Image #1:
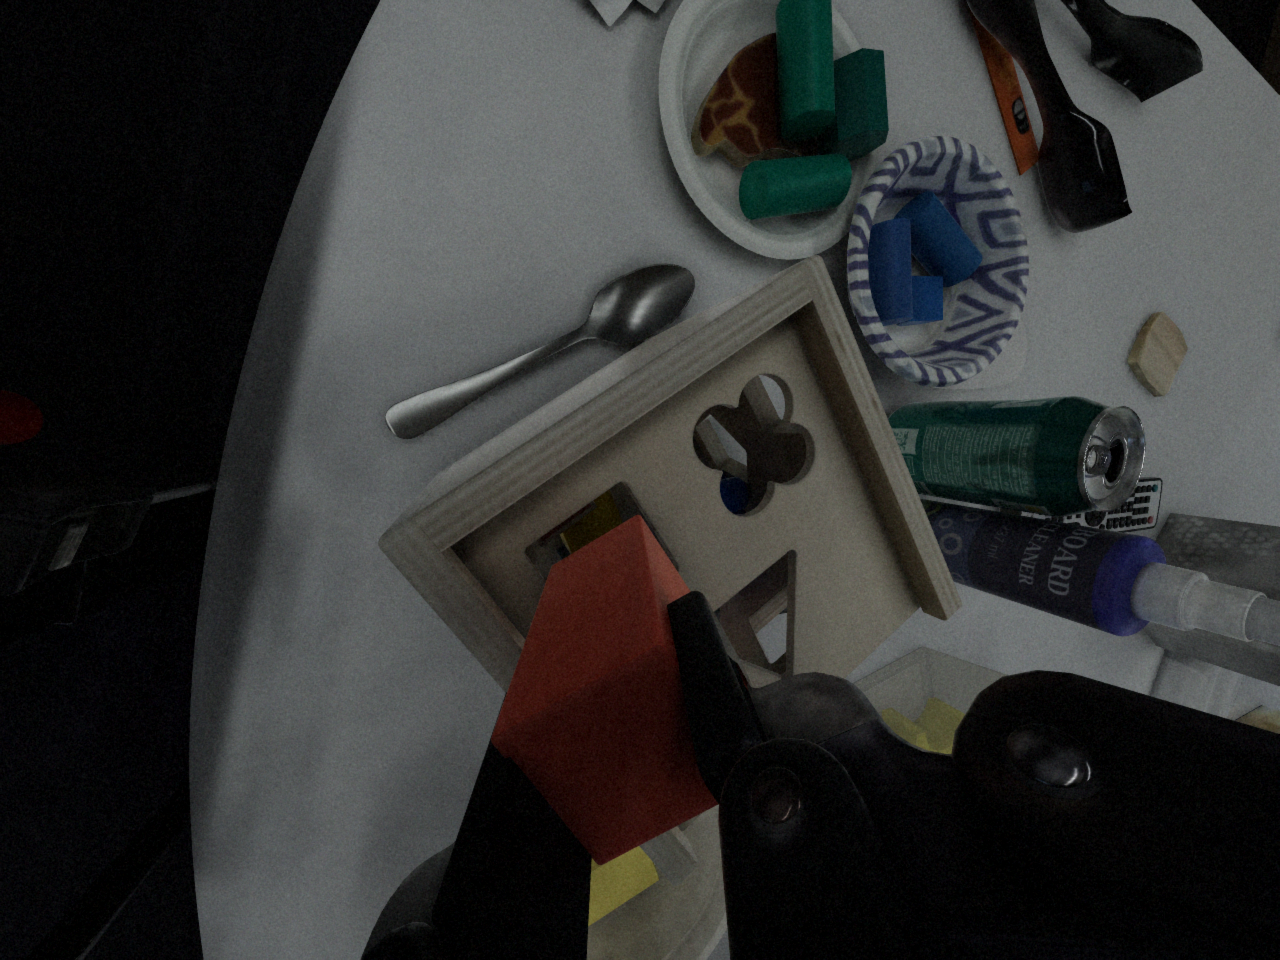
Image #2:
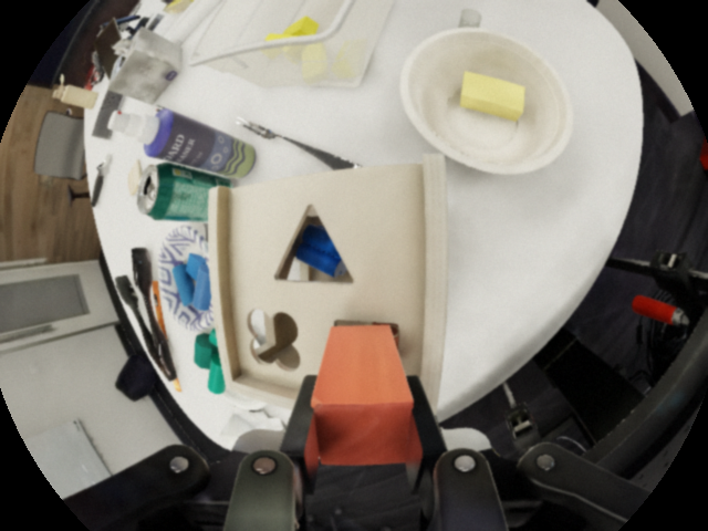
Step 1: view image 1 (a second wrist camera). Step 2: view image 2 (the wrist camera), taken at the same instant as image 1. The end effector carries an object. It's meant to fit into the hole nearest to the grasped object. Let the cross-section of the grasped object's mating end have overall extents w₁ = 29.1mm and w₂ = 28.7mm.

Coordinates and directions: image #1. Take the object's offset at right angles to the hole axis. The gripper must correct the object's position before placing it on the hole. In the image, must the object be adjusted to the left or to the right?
To the left

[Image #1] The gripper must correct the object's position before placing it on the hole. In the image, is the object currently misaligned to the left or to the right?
To the right

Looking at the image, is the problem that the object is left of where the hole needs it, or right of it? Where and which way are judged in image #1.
It's right of it.

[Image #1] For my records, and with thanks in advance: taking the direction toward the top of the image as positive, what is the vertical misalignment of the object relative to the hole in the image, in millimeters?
-3 mm

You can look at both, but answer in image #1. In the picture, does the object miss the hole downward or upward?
It misses downward in the picture.

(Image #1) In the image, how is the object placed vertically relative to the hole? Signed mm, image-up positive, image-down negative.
-3 mm

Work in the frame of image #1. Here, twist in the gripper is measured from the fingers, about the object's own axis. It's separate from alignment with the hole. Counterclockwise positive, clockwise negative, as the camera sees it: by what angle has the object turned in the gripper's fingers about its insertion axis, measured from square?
2.2°

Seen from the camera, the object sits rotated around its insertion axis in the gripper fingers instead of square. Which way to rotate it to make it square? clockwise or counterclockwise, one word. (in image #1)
clockwise

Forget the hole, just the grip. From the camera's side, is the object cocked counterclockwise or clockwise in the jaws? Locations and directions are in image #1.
counterclockwise

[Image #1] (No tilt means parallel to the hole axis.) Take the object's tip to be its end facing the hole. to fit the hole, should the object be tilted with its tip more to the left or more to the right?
left

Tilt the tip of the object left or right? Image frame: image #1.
Left

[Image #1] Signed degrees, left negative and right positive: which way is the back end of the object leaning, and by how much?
-16.8°

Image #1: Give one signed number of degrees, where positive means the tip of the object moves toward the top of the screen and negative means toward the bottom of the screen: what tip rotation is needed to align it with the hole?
-5.9
